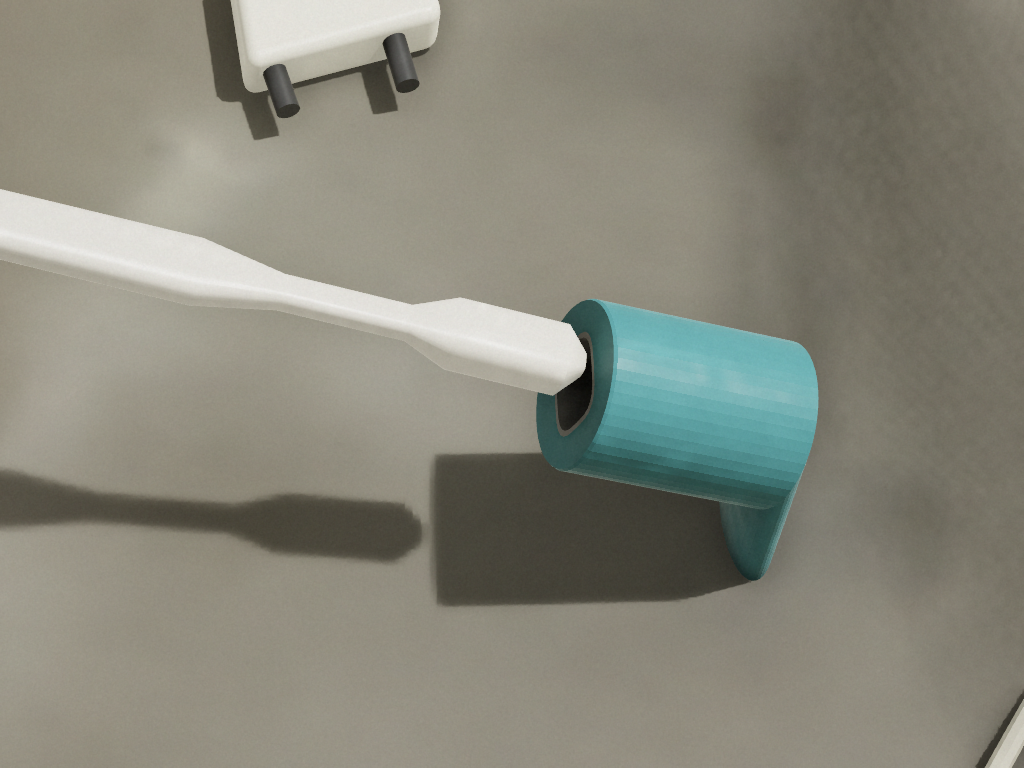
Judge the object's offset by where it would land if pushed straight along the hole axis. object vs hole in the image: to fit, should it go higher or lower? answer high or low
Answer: low

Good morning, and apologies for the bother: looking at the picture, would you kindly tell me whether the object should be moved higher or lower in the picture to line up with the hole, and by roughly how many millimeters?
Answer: Lower, by 3.6 mm

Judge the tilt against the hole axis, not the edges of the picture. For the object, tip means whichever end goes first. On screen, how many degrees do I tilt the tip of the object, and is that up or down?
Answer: 2°, up

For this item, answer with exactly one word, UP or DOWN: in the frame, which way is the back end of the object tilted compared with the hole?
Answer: UP

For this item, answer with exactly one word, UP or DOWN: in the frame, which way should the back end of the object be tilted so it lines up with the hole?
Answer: DOWN

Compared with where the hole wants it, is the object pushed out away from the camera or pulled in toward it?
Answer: Pulled in

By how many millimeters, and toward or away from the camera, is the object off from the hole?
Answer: 6.1 mm toward the camera.

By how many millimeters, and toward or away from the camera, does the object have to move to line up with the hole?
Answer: 6.1 mm away from the camera.

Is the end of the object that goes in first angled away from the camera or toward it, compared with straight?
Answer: toward
